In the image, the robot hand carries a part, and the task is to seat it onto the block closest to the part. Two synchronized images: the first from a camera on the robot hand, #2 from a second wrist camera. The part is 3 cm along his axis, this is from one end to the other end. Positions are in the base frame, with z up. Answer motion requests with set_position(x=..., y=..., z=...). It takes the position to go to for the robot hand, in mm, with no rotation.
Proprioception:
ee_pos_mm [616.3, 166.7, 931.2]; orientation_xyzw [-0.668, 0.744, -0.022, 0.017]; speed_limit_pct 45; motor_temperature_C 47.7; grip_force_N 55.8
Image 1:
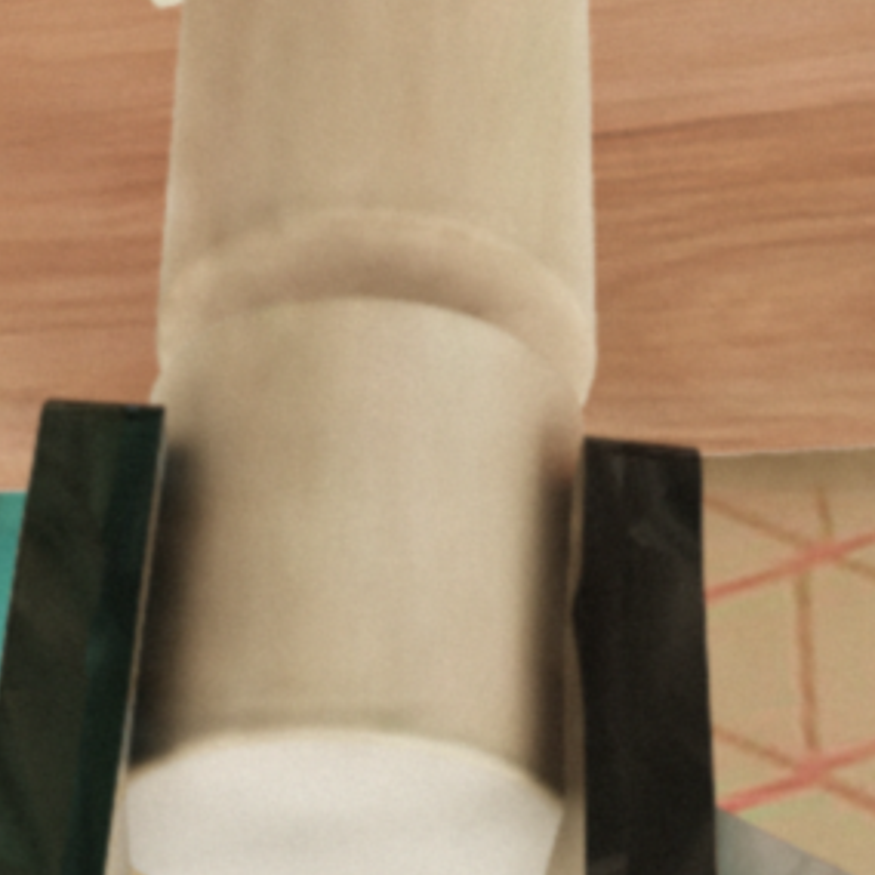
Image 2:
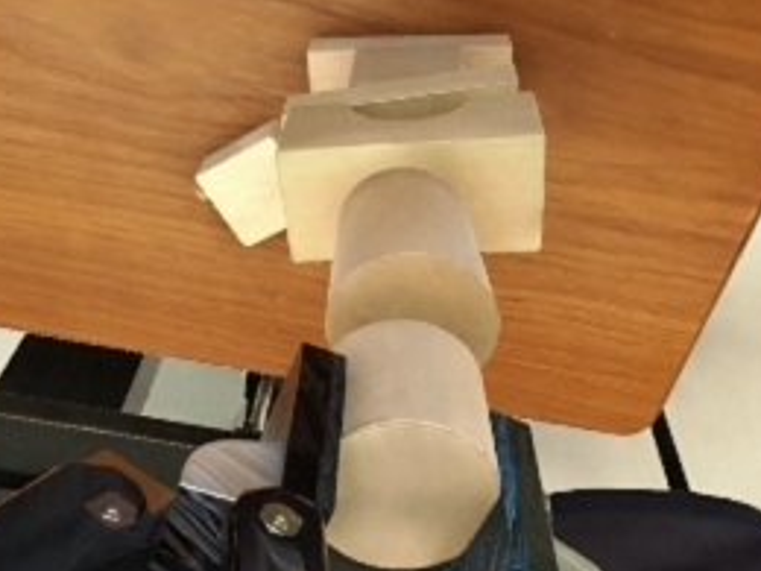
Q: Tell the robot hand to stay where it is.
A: set_position(x=616.3, y=166.7, z=931.2)

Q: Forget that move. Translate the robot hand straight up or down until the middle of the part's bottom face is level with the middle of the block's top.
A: set_position(x=616.3, y=166.7, z=921.5)
